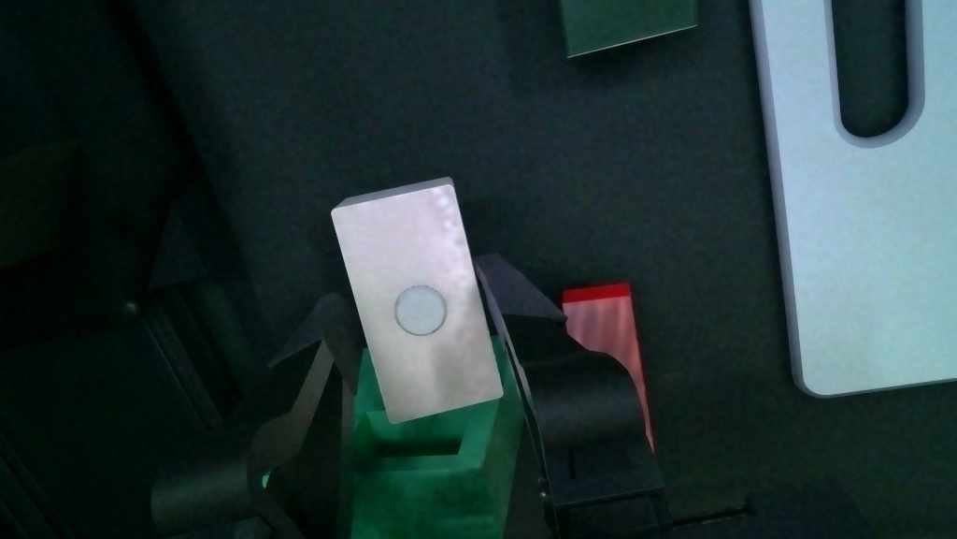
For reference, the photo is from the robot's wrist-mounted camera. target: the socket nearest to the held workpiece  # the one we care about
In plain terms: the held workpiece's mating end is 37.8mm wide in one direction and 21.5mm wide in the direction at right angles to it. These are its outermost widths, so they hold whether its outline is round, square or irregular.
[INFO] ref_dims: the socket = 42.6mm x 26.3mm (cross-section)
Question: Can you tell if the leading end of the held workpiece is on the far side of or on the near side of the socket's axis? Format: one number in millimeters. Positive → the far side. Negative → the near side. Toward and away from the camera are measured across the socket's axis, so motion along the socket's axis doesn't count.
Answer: -4.8
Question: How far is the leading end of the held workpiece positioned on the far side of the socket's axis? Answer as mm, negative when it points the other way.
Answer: -4.8
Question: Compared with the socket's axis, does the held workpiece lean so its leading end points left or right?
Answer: left
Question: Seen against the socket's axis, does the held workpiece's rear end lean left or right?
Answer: right
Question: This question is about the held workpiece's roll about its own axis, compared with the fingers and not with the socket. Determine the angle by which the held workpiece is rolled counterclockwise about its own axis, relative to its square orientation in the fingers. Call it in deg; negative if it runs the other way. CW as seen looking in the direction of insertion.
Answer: +1.5
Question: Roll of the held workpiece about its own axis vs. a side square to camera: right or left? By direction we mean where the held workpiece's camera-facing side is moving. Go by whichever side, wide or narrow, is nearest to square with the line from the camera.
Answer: left
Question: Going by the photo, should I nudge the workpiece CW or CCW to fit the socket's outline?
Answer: Nudge it 15.6° CW.
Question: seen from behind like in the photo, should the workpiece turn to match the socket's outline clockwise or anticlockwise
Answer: clockwise
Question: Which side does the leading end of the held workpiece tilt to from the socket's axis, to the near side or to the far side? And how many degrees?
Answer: near side, 4.0°
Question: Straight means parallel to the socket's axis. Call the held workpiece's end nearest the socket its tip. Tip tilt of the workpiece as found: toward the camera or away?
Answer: As found, the tip is tilted 4.0° toward the camera.
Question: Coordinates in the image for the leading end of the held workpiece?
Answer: (446, 396)
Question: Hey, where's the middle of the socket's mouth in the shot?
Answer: (408, 431)
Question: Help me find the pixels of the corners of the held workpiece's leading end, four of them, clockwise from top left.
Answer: (395, 393), (496, 371), (502, 401), (389, 425)
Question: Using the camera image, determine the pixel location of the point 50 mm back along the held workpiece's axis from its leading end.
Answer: (412, 256)
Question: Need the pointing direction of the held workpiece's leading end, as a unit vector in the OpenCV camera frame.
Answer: [0.20, 0.94, 0.27]
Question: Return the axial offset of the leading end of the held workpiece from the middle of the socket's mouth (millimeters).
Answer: 11.4 mm
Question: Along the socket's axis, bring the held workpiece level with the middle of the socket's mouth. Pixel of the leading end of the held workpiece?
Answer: (453, 424)
